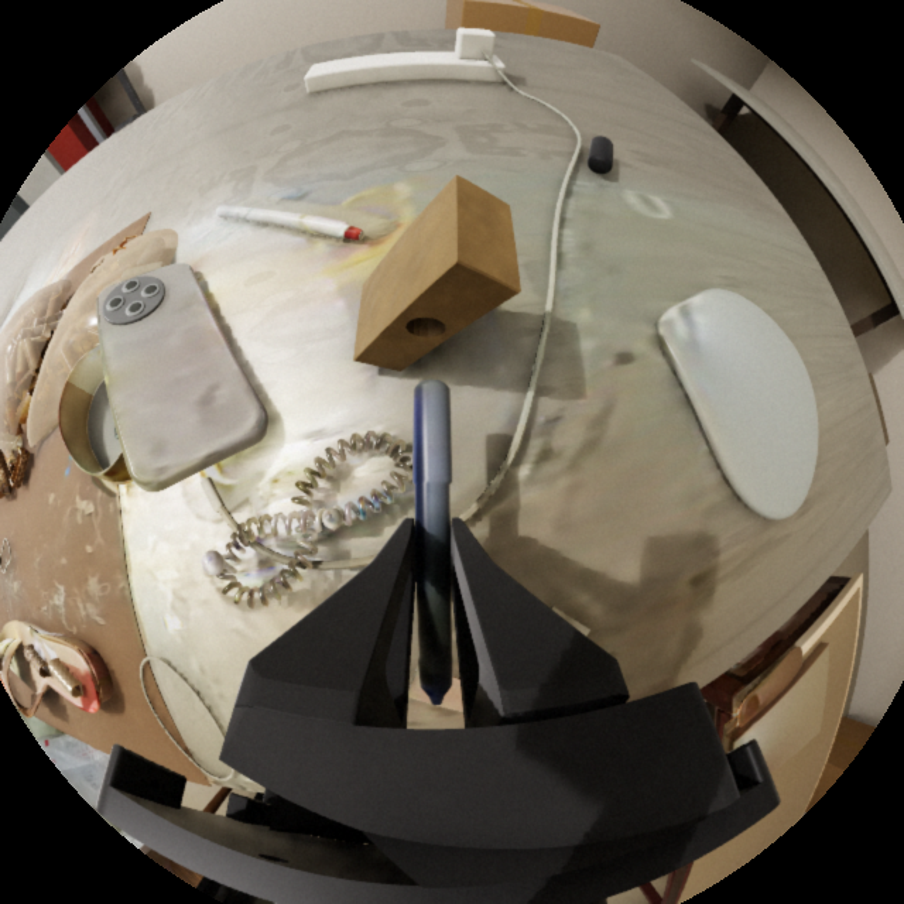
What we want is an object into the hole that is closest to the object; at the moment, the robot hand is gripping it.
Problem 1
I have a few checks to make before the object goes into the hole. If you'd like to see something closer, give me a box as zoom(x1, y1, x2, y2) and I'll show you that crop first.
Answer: zoom(270, 260, 590, 580)
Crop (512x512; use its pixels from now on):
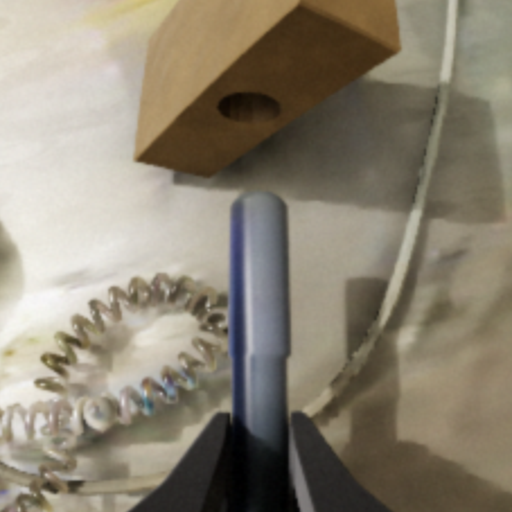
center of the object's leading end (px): [259, 198]
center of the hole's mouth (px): [249, 108]
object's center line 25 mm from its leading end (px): [259, 310]
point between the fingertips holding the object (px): [260, 433]
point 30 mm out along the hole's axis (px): [245, 226]
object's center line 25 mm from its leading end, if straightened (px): [257, 310]
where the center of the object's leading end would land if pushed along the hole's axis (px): [261, 105]
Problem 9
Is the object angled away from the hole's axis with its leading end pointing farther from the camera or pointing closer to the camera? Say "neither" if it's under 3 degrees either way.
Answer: neither
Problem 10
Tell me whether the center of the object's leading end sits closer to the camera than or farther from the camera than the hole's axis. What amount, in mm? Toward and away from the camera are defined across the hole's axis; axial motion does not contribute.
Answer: 1 mm closer
